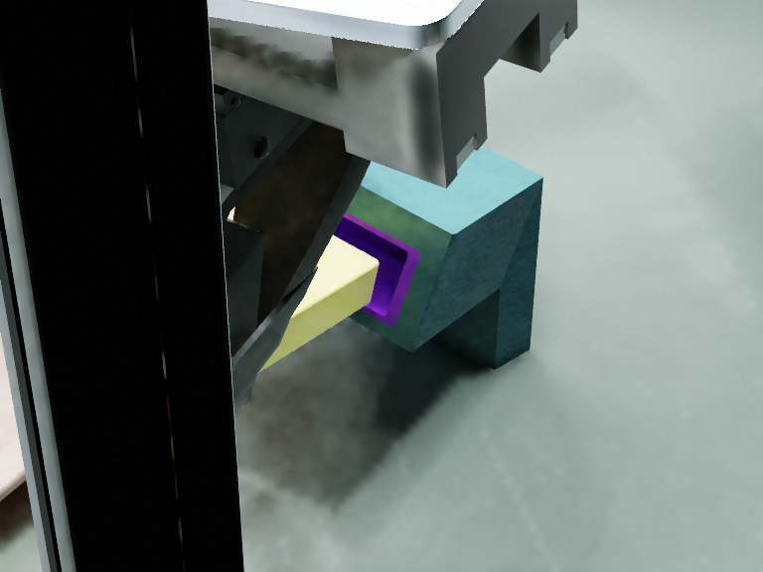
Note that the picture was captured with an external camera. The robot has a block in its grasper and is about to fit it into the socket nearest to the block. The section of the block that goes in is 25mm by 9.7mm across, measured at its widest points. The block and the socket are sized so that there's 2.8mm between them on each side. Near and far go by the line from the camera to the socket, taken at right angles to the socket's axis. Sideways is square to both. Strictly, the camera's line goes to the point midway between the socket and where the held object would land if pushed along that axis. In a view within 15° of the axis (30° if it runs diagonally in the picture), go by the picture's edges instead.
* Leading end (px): x=327, y=253
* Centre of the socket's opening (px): x=332, y=249
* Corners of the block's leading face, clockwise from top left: x=281, y=205, x=382, y=260, x=373, y=301, x=273, y=246
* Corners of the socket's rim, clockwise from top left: x=279, y=182, x=408, y=252, x=385, y=317, x=259, y=247
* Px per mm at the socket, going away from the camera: 4.2
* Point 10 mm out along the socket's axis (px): x=307, y=264
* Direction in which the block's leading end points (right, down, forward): [0.56, -0.35, 0.75]
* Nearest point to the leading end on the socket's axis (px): x=326, y=253
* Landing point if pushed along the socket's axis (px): x=333, y=250
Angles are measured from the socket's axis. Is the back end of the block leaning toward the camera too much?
No
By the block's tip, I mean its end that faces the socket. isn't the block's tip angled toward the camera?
yes
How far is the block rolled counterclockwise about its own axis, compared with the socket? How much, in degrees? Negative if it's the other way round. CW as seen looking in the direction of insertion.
3
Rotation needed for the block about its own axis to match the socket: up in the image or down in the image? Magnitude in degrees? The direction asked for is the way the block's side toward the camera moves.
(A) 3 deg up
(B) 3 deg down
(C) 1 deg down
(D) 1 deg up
B
